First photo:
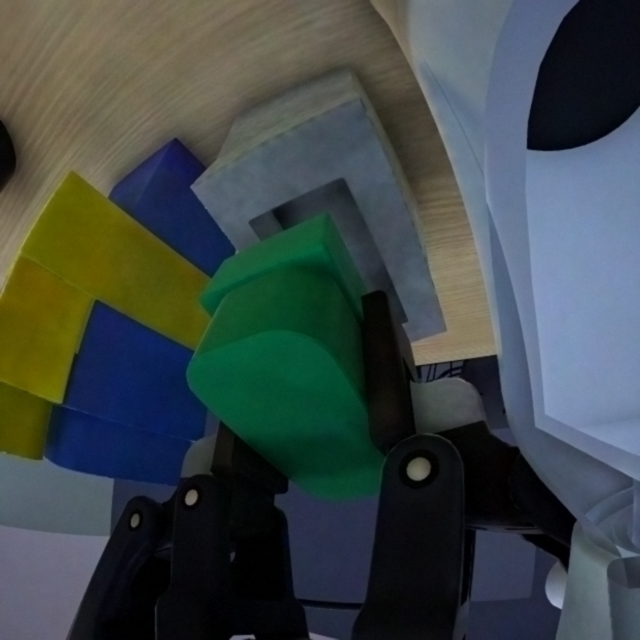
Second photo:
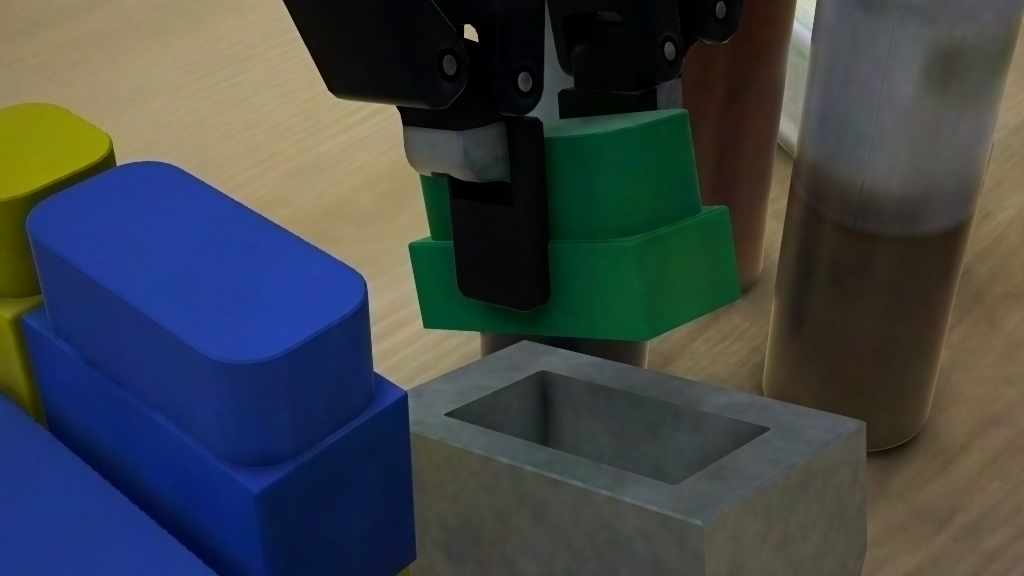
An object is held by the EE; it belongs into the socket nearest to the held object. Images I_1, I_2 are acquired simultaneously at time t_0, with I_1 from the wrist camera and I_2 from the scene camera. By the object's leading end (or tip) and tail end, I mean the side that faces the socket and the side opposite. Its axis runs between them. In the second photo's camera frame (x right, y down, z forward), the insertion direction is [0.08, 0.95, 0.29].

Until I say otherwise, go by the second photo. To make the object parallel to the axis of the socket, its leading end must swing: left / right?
left
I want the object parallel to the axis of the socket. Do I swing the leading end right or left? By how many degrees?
left, 5°
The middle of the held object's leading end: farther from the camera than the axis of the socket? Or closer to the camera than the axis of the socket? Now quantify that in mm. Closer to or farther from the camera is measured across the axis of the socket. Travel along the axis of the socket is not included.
closer, 1.5 mm
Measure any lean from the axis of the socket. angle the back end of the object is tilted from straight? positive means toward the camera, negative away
-6°
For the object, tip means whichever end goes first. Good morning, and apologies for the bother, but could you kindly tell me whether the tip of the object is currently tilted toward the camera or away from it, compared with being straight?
Toward
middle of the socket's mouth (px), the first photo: [338, 276]
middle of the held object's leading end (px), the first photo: [326, 328]
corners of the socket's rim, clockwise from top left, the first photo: [247, 221], [343, 176], [408, 321], [334, 345]
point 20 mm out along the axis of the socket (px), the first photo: [340, 316]
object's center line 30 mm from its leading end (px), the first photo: [319, 412]
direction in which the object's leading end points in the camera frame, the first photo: [0.07, -0.60, 0.80]
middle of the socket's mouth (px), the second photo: [601, 421]
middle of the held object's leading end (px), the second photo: [576, 313]
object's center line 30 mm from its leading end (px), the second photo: [552, 171]
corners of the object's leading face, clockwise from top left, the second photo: [421, 328], [520, 291], [743, 297], [646, 341]
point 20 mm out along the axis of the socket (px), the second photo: [595, 333]
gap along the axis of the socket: 25.2 mm
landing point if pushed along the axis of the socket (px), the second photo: [584, 425]
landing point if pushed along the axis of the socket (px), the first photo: [326, 276]
